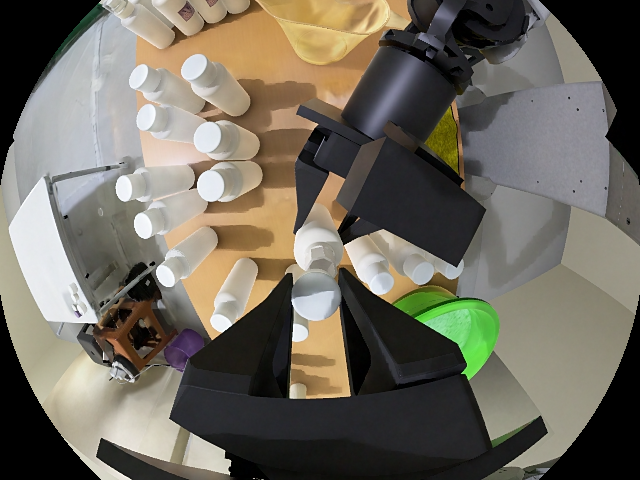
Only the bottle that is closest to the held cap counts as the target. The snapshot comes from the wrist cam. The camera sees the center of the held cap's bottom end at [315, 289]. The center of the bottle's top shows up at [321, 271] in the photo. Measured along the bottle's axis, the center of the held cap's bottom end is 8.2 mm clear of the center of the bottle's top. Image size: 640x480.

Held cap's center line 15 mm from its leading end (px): [315, 294]
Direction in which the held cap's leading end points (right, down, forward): [-0.03, 0.07, 1.00]
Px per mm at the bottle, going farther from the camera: 1.5
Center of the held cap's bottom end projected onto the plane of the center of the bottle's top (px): [315, 282]
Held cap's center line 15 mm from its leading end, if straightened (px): [316, 305]
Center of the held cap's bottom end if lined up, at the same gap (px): [322, 277]
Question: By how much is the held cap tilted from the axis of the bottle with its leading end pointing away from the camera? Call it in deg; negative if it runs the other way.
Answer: +24
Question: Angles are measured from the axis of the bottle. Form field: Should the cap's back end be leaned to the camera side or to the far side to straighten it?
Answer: The back end should be leaned 24° to the far side.
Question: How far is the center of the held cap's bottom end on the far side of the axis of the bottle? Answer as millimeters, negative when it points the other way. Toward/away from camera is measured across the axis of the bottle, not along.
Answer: +7.6
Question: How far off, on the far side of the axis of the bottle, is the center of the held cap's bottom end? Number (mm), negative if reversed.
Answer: +7.6
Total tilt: 24°
